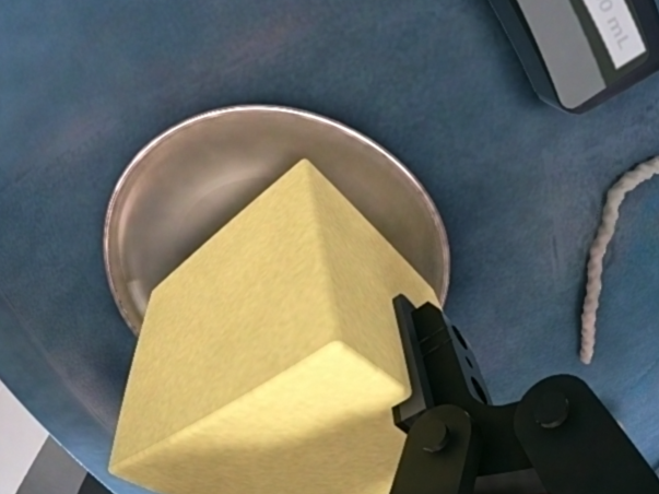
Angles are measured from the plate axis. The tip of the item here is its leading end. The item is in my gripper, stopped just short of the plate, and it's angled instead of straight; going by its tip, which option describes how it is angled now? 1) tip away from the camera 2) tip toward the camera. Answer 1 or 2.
2
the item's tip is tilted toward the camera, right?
yes
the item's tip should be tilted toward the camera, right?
no
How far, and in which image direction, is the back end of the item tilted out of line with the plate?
11° to the right
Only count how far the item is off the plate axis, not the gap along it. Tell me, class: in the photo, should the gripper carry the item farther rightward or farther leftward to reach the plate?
It should carry it farther leftward.
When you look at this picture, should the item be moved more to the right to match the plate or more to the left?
left
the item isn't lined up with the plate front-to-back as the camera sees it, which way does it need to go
back, away from the camera
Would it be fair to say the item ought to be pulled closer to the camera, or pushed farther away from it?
pushed
